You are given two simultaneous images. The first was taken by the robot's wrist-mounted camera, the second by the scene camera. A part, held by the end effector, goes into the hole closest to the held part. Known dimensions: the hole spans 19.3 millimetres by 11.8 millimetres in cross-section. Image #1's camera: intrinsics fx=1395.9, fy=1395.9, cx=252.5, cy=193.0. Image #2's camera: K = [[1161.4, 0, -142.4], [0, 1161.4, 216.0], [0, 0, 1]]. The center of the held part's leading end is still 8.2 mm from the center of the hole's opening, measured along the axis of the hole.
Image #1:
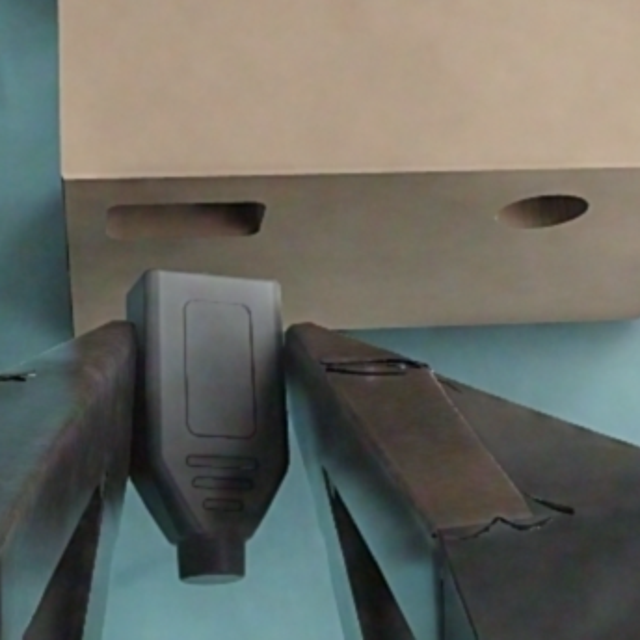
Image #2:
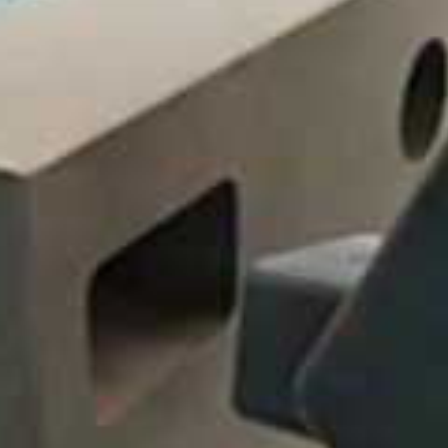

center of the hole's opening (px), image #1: [185, 221]
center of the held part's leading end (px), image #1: [202, 284]
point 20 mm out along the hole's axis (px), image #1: [193, 379]
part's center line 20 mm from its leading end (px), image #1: [207, 446]
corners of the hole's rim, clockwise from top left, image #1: [106, 205], [267, 201], [257, 235], [106, 239]
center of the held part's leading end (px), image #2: [296, 319]
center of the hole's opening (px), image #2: [169, 296]
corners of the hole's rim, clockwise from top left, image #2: [83, 273], [237, 169], [238, 315], [93, 436]
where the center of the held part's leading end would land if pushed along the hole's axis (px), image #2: [182, 291]
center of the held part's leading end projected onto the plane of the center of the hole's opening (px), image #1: [199, 221]
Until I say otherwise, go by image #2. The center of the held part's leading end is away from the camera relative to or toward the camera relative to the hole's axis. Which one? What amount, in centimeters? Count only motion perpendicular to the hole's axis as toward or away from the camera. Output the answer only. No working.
away, 0.17 cm
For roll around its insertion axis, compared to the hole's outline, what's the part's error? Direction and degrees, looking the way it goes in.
Clockwise 15°
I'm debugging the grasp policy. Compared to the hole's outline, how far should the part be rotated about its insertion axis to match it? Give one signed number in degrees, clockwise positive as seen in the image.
-15°
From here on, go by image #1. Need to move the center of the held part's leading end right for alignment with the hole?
no
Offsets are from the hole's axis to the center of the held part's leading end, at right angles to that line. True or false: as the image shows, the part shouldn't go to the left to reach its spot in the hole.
False
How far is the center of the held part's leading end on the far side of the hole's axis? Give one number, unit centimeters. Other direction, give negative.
0.05
